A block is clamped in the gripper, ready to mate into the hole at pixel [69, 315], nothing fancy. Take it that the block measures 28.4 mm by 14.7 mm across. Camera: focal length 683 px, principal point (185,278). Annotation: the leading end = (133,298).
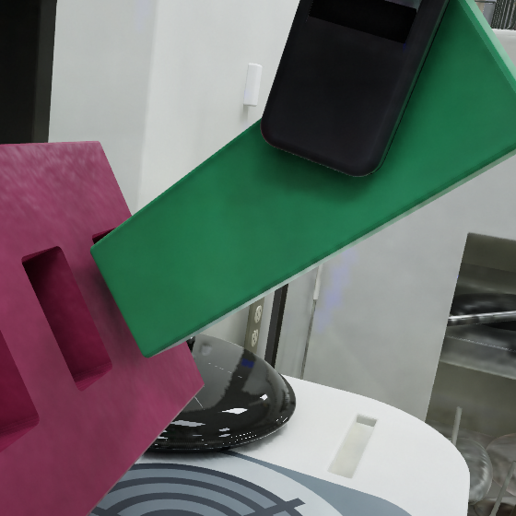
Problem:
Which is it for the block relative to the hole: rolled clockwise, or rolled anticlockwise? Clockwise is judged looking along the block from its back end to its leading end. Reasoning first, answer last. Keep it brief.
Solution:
Across its leading end, its midline runs from (106,244) to (161,352)
Matched to the hole, that would run from (101,246) to (165,350)
So it's rolled about 7° clockwise
Final answer: clockwise

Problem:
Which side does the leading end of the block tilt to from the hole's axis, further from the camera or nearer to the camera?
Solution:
further

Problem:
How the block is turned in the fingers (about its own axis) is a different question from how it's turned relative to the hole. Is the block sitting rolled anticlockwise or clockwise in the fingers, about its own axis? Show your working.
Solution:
Across its leading end, its midline runs from (106,244) to (161,352)
Square in the fingers, that would run from (102,245) to (164,351)
So it's rolled about 6° clockwise
Final answer: clockwise

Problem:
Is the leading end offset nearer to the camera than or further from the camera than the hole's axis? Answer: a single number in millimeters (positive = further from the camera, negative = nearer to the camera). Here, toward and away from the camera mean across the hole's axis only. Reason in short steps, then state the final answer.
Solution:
Leading end at (133,298), hole at (69,315)
Gap along the axis ≈ 6.3 mm
Pushed straight in, it lands at (111,307)
Its miss has a component of 42.2 px further from the camera
Scale that way ≈ 2.34 px/mm
Offset = 42.2 / 2.34 = 18.0 mm
Final answer: 18.0

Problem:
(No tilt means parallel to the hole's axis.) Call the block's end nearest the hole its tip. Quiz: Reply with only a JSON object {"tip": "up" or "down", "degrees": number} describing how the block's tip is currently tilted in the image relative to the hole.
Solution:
{"tip": "down", "degrees": 9}

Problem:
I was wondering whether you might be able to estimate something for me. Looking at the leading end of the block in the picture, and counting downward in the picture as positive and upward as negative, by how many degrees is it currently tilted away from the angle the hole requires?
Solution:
+9°

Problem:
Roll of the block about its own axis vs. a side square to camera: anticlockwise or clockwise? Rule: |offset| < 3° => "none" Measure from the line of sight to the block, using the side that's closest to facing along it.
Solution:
clockwise
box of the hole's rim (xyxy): [19, 245, 113, 393]
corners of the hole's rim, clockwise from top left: (19,257), (60,245), (113,367), (79,393)
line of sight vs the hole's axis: 57°
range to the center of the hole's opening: 14.7 cm
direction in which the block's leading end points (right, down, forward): [-0.70, 0.45, 0.56]
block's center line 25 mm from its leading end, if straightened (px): (228,260)
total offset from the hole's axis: 18.1 mm
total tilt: 14°
